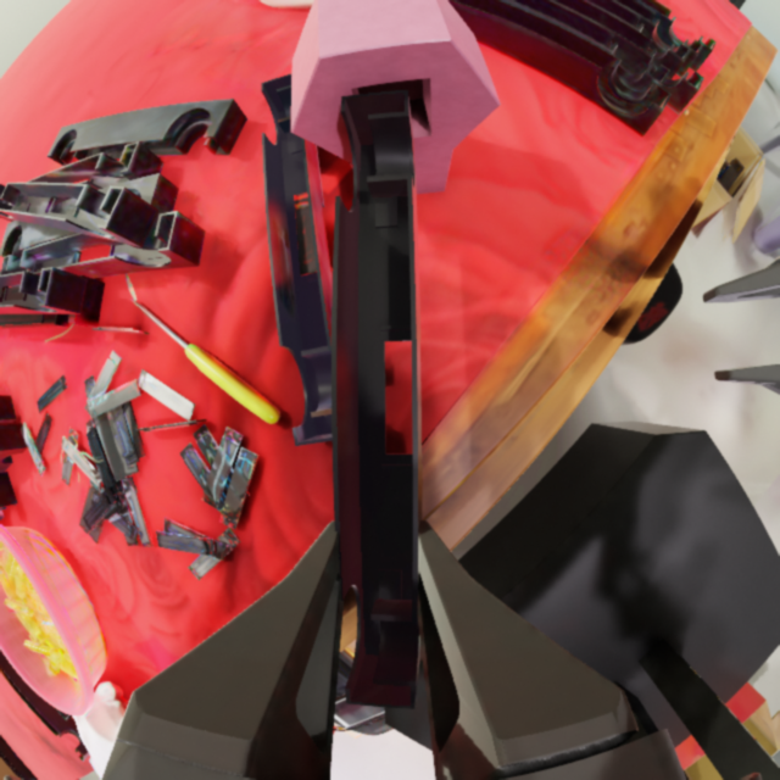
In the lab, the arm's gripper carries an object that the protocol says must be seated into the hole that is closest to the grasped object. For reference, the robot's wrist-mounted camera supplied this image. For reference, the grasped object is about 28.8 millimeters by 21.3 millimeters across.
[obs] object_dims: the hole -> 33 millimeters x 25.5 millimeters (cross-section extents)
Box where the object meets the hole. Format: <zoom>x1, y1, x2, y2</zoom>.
<zoom>240, 30, 610, 400</zoom>
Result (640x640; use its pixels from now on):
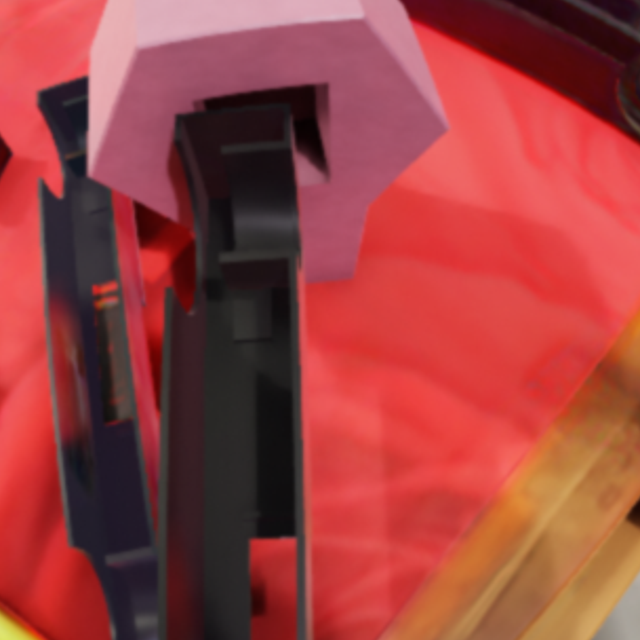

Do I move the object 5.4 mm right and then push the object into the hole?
Not yet. Tilt the object's rear end 5.6° right, pivoting on its leading end. Then make that move, and push it straight in.

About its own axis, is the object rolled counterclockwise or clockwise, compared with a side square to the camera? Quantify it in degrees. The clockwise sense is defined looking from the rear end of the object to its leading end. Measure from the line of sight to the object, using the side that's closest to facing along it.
counterclockwise, 7.9°

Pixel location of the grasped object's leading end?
x=242, y=154

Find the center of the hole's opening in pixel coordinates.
x=268, y=143

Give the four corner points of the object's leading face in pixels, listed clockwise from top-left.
x=175, y=114, x=289, y=102, x=300, y=191, x=204, y=199

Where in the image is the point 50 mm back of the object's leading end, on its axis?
x=243, y=368

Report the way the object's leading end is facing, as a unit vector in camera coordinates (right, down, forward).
[-0.01, -1.00, 0.03]

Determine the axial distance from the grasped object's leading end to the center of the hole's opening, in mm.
2.7 mm

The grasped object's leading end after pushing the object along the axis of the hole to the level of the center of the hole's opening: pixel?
x=241, y=145
